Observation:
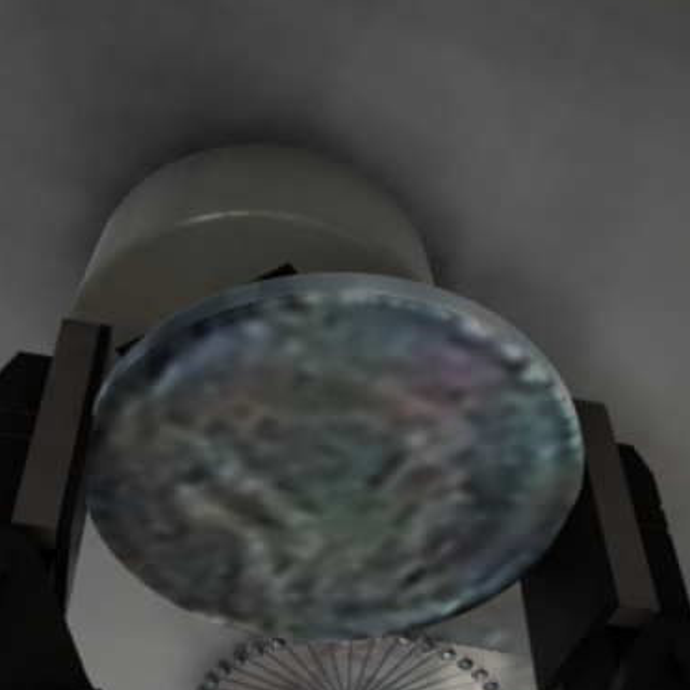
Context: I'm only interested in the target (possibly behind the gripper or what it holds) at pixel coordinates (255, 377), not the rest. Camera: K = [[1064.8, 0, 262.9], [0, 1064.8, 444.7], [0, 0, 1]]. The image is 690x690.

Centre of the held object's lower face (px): (328, 471)
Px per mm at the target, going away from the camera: 4.8
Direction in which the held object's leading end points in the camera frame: [0.02, -0.70, 0.72]
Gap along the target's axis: 27.2 mm
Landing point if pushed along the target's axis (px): (327, 340)
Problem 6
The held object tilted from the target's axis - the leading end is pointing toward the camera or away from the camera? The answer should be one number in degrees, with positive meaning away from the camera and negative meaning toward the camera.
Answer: 1
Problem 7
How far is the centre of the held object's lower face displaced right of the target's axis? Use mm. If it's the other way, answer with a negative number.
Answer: 10.9
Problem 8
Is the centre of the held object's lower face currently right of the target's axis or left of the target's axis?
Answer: Right
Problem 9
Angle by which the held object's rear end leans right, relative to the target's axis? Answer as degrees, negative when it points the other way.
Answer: 1
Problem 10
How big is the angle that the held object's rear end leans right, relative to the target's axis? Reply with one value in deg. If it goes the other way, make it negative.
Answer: 1
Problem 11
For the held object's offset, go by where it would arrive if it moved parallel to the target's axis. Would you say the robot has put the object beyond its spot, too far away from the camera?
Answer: No
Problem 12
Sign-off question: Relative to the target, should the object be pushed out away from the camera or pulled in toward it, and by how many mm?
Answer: Out away from the camera, 8.0 mm
